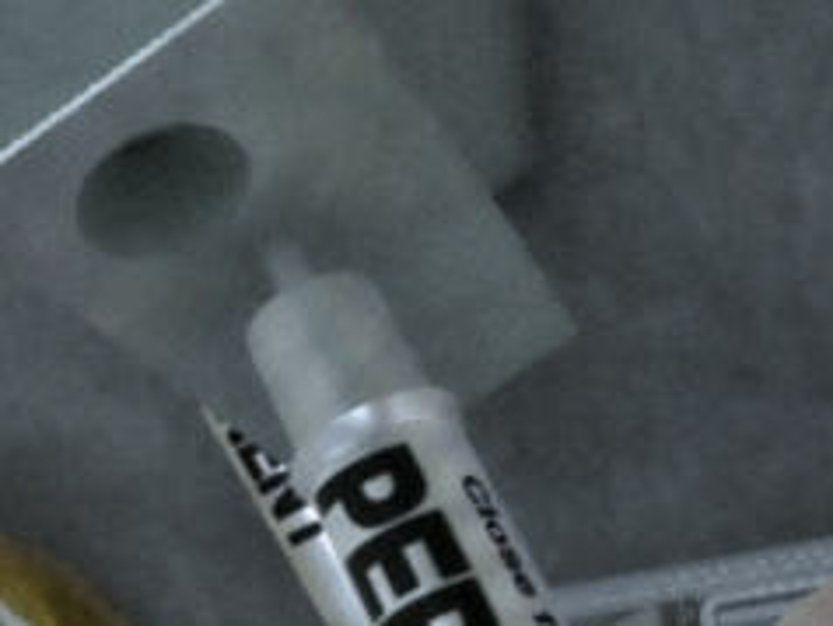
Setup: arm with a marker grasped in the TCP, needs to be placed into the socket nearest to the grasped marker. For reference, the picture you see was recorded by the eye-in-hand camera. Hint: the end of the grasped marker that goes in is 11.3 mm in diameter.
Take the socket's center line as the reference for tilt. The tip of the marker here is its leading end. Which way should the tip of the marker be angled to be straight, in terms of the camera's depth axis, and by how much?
Away from the camera, 4°
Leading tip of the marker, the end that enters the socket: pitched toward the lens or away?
Toward the lens
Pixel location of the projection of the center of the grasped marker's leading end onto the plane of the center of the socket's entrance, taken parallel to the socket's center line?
(265, 226)
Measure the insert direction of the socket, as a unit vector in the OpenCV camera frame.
[-0.42, -0.72, 0.55]
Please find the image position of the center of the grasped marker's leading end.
(274, 242)
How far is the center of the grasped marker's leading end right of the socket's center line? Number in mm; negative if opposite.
+6.0
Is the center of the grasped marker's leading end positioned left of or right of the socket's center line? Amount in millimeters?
right, 6.0 mm
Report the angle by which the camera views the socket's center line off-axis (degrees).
47°
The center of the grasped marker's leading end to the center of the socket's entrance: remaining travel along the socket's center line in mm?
1.9 mm
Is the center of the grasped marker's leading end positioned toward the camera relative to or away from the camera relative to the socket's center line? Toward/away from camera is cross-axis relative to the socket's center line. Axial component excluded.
away
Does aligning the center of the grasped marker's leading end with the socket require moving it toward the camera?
yes
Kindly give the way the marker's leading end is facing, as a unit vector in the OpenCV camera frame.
[-0.41, -0.76, 0.49]
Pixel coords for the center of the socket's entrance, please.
(164, 194)
